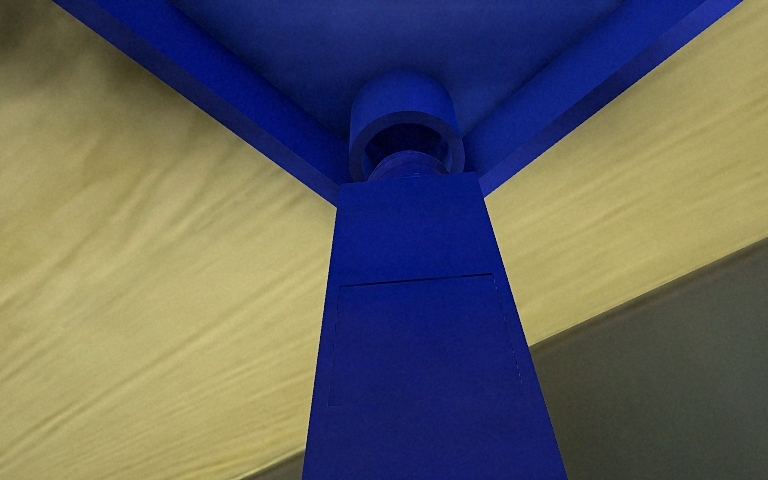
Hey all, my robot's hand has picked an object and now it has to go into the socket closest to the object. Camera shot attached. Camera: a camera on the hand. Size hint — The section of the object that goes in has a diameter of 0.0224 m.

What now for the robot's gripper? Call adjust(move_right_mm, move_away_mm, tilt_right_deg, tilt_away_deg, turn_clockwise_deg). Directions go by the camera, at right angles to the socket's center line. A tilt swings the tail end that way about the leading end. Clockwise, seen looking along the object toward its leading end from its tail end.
adjust(0.0, -2.2, 0, 7, 0)
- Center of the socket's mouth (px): (406, 163)
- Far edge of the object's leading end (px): (411, 217)
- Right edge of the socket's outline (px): (452, 158)
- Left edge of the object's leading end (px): (370, 188)
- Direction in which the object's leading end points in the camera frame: [0.00, -0.55, 0.84]
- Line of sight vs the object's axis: 28°
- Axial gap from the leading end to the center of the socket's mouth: 7.0 mm
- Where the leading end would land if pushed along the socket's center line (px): (407, 170)
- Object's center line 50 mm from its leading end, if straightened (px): (422, 327)
